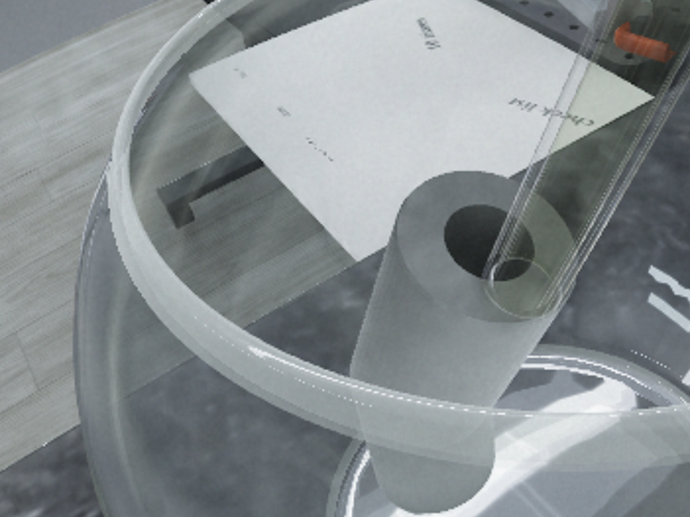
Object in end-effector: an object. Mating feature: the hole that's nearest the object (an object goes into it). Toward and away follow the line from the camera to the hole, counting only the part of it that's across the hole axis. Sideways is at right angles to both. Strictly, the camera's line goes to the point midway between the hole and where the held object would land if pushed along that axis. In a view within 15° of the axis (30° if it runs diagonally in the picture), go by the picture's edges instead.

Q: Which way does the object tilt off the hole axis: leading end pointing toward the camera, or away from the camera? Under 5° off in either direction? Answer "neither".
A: neither
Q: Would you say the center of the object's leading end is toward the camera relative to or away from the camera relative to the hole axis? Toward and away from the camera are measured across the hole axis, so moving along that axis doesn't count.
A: toward
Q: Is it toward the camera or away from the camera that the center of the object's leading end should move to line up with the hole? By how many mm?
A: away, 5 mm
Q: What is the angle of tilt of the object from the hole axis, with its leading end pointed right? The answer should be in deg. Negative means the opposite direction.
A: 2
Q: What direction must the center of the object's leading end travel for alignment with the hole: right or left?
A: left
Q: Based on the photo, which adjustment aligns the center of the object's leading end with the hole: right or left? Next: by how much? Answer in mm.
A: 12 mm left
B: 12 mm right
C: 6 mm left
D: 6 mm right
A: C
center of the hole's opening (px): (489, 241)
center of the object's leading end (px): (521, 285)
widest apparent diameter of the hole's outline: 95 px
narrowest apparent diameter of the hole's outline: 71 px
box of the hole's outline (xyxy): [443, 204, 534, 281]
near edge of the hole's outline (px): (471, 274)
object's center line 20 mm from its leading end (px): (578, 174)
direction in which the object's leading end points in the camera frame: [-0.25, 0.60, 0.76]
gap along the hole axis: 1 mm
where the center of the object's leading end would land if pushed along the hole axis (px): (519, 290)
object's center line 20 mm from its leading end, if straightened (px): (583, 179)
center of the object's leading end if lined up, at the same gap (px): (492, 236)
